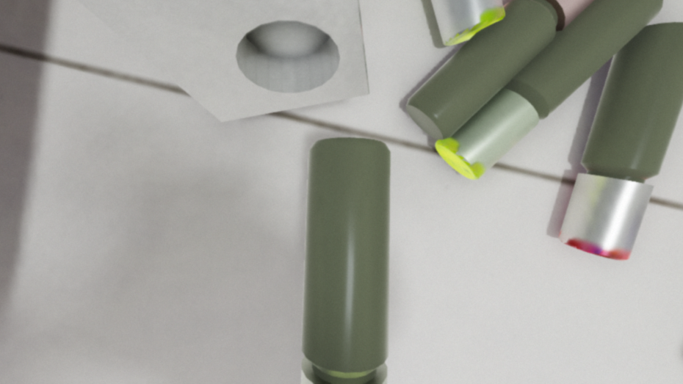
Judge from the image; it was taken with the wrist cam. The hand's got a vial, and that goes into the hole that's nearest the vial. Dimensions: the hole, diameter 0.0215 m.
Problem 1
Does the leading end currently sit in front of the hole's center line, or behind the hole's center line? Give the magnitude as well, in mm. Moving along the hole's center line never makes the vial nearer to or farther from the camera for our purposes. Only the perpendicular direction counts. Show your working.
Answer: Leading end at (349, 145), hole at (289, 62)
Gap along the axis ≈ 13.9 mm
Pushed straight in, it lands at (343, 96)
Its miss has a component of 37.6 px away from the viewer
Scale that way ≈ 2.66 px/mm
Offset = 37.6 / 2.66 = 14.1 mm
Answer: 14.1 mm behind
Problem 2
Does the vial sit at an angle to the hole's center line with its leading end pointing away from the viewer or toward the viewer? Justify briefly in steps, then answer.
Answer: If it were straight, the vial would be seen about 66° from end-on
It's seen about 79° from end-on
Its tail end leans 79 - 66 = 13° away from the viewer, so its leading end points toward the viewer
Answer: Toward
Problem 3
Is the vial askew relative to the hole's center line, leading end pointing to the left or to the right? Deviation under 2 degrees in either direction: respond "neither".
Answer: Right
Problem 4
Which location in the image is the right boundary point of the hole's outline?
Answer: (340, 58)
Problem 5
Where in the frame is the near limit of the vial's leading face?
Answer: (351, 136)
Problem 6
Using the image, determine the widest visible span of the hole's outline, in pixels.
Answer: 104
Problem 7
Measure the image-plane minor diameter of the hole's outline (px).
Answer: 72
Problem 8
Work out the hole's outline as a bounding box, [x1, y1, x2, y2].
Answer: [236, 20, 340, 92]
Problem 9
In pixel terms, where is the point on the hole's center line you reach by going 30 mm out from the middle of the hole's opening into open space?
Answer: (294, 200)
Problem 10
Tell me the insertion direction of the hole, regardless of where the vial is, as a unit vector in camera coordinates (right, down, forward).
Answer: [-0.08, -0.94, 0.32]
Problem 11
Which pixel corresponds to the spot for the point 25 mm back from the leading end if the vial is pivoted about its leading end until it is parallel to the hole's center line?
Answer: (361, 250)
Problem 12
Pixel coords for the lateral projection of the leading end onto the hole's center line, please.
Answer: (291, 120)
